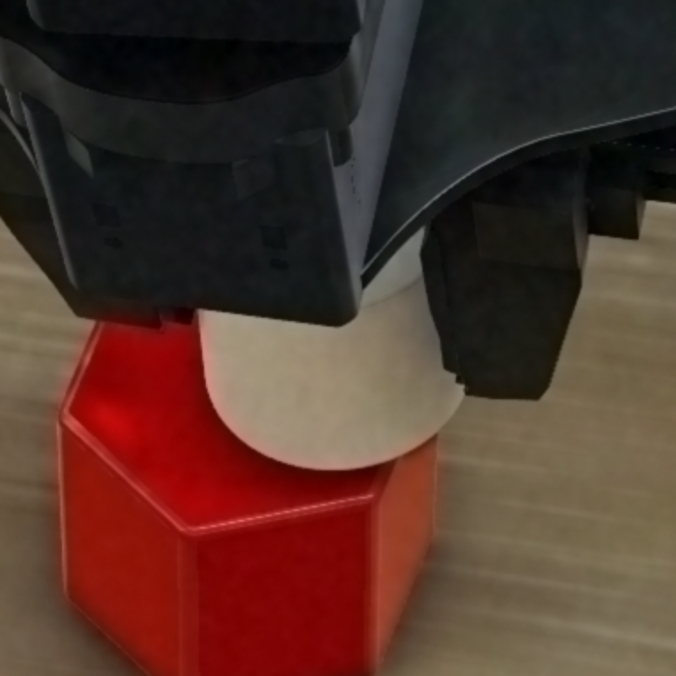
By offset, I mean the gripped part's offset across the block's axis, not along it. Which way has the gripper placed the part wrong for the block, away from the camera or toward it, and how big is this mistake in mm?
Toward the camera, 1.9 mm.
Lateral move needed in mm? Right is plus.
-9.9 mm
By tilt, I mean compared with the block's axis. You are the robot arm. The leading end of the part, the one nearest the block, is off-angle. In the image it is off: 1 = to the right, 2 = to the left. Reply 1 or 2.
1
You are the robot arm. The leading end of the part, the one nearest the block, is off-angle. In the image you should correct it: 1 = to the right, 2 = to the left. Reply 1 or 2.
2
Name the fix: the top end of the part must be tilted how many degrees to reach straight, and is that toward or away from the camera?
4 degrees toward the camera
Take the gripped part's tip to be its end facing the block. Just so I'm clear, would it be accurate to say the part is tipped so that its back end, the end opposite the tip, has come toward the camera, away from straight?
No
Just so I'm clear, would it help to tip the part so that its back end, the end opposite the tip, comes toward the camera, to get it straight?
Yes
